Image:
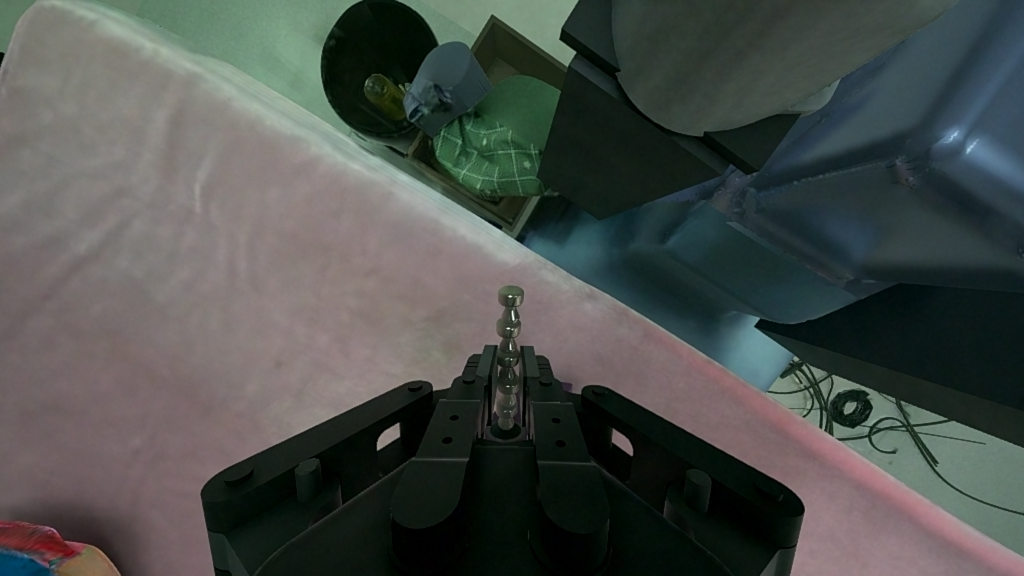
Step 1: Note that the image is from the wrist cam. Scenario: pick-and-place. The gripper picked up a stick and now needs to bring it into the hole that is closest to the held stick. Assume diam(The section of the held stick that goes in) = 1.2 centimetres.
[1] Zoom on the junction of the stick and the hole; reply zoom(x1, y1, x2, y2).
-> zoom(470, 340, 610, 480)
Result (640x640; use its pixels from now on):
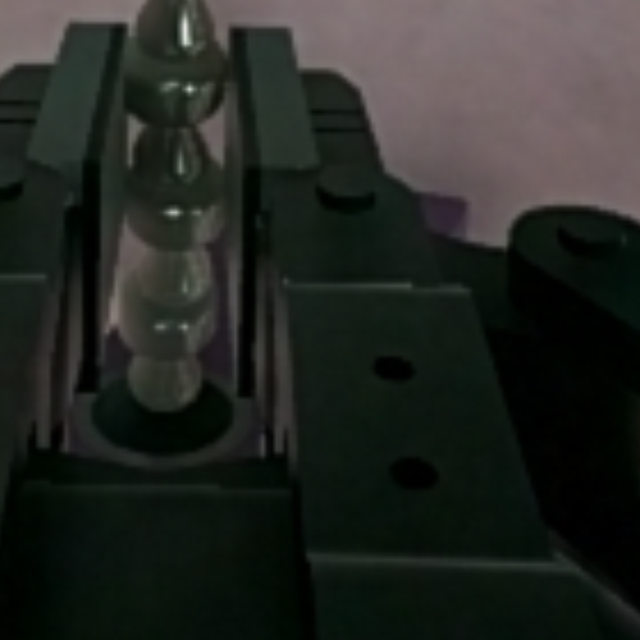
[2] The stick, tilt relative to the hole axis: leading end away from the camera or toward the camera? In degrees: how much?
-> away, 17°
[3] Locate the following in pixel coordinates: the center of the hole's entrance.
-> (162, 411)
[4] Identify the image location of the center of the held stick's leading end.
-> (165, 387)
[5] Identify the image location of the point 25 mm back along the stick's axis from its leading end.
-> (168, 227)
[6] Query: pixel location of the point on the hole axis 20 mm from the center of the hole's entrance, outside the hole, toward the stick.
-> (165, 255)
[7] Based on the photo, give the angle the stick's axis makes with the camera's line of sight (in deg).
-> 42°
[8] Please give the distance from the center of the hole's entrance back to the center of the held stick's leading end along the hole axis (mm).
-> 3.2 mm
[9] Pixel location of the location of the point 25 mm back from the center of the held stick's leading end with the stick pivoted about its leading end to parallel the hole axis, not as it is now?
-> (168, 191)
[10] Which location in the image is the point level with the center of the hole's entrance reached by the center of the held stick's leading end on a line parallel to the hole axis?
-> (164, 412)
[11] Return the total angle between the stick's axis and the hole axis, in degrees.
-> 17°
